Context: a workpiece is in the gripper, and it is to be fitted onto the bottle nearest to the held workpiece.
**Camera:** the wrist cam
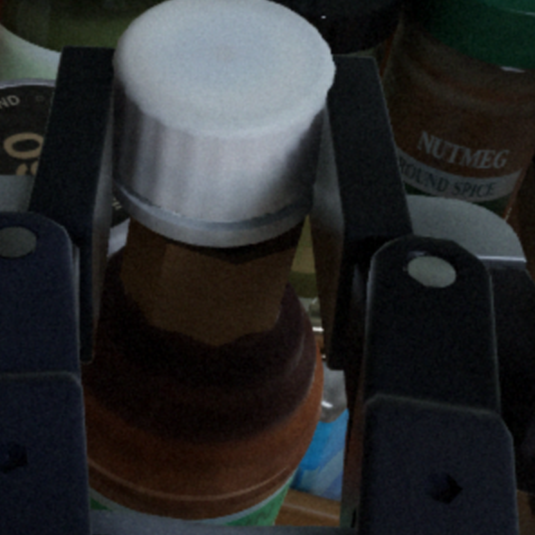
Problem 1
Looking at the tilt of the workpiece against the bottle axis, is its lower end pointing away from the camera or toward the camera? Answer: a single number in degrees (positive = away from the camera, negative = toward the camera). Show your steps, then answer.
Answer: Lower end at (214, 163)
10 mm back along its center line: (218, 109)
If it were straight, that would be at (226, 106)
The difference has a component of 3.6 px toward the camera
At about 4.82 px/mm, that's 3.6 / 4.82 = 0.7 mm
Its rear end leans asin(0.7 / 10) = 4° that way, so its lower end points away from the camera
=> 4
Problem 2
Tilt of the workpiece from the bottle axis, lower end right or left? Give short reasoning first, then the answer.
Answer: Lower end at (214, 163)
10 mm back along its center line: (218, 109)
If it were straight, that would be at (226, 106)
The difference has a component of 7.2 px left
At about 7.73 px/mm, that's 7.2 / 7.73 = 0.9 mm
Its rear end leans asin(0.9 / 10) = 5° that way, so its lower end points right
=> right
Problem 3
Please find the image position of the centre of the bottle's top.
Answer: (222, 196)
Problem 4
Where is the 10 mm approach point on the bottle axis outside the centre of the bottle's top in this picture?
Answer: (235, 142)
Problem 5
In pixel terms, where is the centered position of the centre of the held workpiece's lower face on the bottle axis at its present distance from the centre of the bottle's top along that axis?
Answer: (230, 166)
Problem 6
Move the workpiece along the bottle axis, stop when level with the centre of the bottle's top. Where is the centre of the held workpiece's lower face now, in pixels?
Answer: (207, 194)
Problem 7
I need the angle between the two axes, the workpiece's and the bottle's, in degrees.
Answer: 7 degrees
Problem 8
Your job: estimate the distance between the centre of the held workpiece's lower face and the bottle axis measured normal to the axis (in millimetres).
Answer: 2.2 mm
